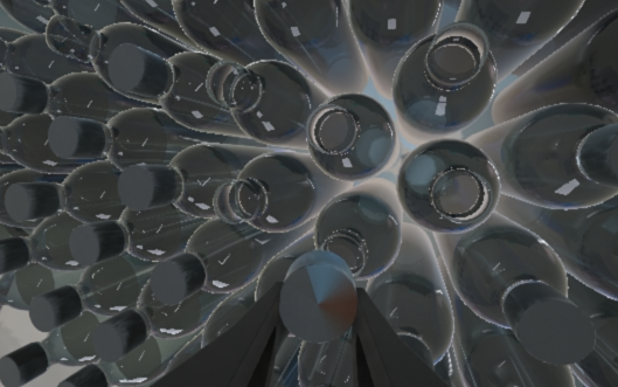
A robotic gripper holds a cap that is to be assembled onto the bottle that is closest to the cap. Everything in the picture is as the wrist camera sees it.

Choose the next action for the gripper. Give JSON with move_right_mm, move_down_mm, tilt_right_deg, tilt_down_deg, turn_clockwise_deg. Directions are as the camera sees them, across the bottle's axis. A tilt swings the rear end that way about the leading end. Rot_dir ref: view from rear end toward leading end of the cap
{"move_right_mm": 0.2, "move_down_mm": 2.4, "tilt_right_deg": -16, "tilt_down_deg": 2, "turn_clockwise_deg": 0}
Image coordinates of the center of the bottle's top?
(337,263)
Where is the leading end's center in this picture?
(319,284)
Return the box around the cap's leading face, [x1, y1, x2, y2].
[285, 250, 353, 317]
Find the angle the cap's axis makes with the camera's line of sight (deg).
23°
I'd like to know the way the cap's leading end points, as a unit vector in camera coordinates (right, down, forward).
[-0.01, -0.02, 1.00]
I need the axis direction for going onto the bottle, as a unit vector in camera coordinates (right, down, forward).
[0.26, -0.06, 0.96]
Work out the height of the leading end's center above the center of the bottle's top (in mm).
29.9 mm
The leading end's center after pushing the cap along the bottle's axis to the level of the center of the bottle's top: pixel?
(337,258)
